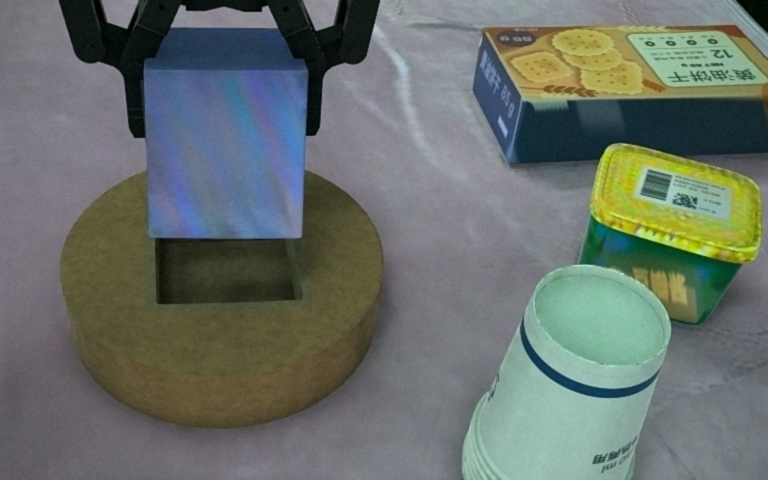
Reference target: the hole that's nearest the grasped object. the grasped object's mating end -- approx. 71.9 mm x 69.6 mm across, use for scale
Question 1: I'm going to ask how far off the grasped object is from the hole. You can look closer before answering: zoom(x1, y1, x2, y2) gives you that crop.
zoom(70, 0, 490, 420)
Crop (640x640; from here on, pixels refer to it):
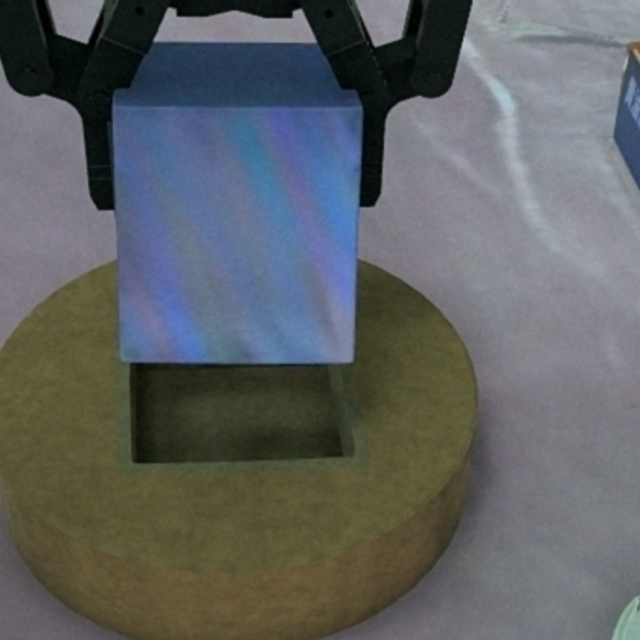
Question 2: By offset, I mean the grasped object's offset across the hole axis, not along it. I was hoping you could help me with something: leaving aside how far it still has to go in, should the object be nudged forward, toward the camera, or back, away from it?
back
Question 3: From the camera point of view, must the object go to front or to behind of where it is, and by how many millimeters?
To behind, 4.0 mm
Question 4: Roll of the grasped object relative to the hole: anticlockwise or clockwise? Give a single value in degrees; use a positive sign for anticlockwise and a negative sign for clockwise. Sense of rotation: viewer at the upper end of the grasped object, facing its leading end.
-2.8
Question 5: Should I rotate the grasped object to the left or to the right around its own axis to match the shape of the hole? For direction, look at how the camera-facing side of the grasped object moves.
right
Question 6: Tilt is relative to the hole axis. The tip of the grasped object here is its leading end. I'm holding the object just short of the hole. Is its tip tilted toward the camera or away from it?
Toward the camera.
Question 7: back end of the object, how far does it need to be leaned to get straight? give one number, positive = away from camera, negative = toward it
-14.5°
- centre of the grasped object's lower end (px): (237, 312)
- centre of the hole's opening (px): (238, 382)
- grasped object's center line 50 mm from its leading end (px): (234, 160)
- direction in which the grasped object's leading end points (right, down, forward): [-0.06, 0.88, 0.47]
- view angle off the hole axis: 46.8°
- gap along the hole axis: 33.8 mm
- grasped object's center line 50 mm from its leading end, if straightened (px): (233, 180)
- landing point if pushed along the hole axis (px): (240, 390)
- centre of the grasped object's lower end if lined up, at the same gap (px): (236, 304)
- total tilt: 14.5°
